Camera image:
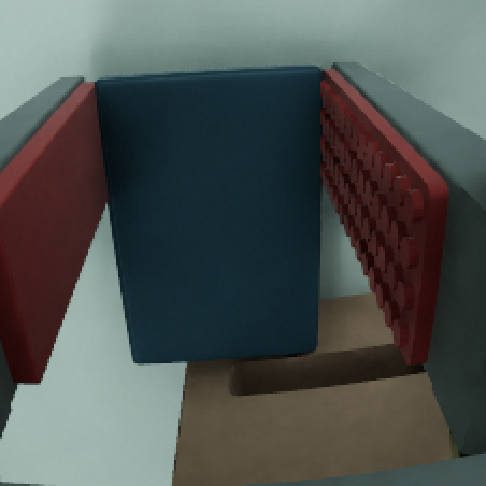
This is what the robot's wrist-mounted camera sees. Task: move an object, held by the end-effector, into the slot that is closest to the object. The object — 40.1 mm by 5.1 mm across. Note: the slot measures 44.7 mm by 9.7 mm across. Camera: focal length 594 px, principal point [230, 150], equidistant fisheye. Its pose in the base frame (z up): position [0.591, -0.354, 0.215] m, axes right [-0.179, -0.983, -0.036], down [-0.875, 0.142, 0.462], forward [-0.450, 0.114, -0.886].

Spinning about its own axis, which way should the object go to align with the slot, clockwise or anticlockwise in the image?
It should go clockwise.
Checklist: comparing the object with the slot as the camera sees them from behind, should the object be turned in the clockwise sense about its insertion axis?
Yes
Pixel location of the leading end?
[225, 355]
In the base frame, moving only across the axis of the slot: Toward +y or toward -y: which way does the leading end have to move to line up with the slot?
-y
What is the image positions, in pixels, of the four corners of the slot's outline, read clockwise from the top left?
[230, 363], [431, 337], [441, 369], [228, 397]
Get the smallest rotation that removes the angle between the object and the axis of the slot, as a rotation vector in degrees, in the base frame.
[0, -7, 7]
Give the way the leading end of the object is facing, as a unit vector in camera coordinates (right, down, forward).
[0.05, 0.94, 0.34]
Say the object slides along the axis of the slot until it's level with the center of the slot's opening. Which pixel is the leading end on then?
[227, 364]
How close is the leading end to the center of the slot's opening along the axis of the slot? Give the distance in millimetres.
3.2 mm
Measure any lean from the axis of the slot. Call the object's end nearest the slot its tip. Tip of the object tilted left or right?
Left
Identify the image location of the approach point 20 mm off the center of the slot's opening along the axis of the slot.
[325, 301]
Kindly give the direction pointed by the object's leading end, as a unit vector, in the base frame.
[-0.98, 0.13, 0.13]
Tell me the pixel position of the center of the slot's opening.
[333, 368]
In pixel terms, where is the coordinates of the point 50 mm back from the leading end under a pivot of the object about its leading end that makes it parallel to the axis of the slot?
[171, 154]
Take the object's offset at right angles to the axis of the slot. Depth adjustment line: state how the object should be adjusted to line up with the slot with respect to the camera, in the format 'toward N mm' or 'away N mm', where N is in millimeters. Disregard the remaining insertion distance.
toward 7.2 mm
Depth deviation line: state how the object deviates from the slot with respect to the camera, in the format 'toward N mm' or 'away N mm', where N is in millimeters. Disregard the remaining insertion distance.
away 7.2 mm
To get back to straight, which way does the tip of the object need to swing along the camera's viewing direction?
Away from the camera
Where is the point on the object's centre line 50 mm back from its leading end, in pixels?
[211, 136]
